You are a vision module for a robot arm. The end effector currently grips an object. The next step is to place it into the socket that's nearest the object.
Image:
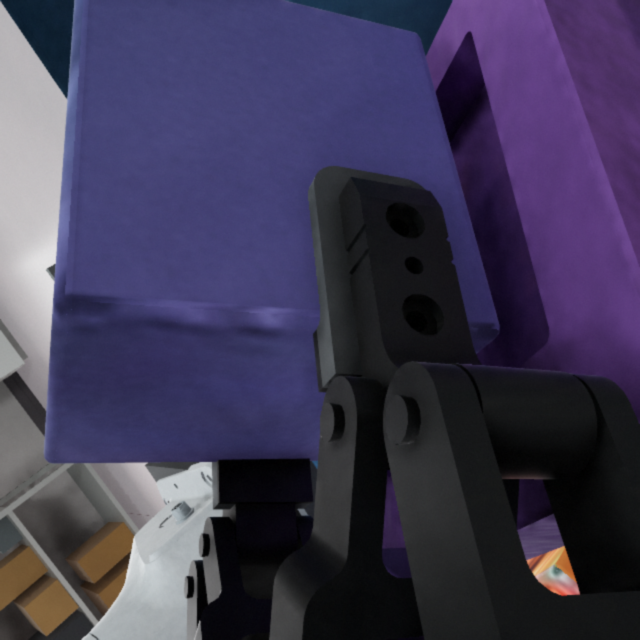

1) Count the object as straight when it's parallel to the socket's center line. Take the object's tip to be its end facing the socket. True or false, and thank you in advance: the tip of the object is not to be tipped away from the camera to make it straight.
True

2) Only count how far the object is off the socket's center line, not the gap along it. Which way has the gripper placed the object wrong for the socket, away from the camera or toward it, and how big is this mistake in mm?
Away from the camera, 4.5 mm.

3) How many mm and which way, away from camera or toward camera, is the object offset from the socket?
4.5 mm away from the camera.
